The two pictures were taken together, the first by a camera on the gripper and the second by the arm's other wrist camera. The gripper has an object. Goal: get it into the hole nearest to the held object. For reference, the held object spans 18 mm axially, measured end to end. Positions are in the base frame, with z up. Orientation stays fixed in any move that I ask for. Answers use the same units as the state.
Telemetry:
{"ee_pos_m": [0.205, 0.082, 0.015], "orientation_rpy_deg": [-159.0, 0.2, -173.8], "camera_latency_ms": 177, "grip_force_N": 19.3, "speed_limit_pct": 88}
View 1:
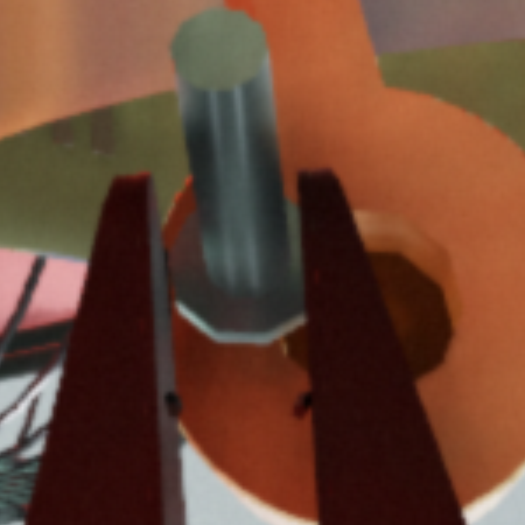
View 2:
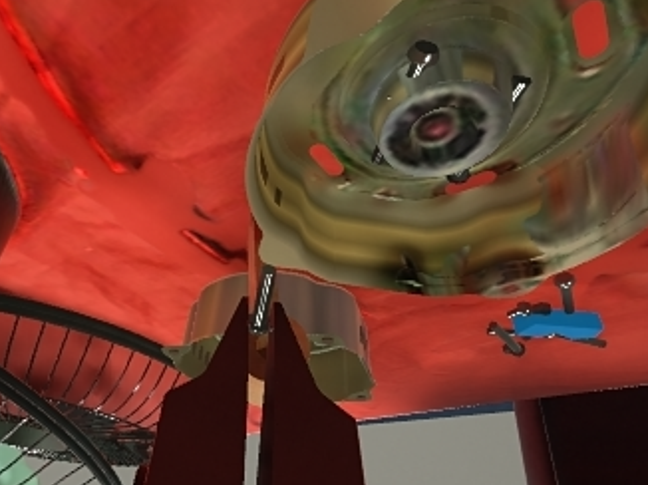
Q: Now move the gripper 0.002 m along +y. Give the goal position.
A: [0.205, 0.084, 0.015]
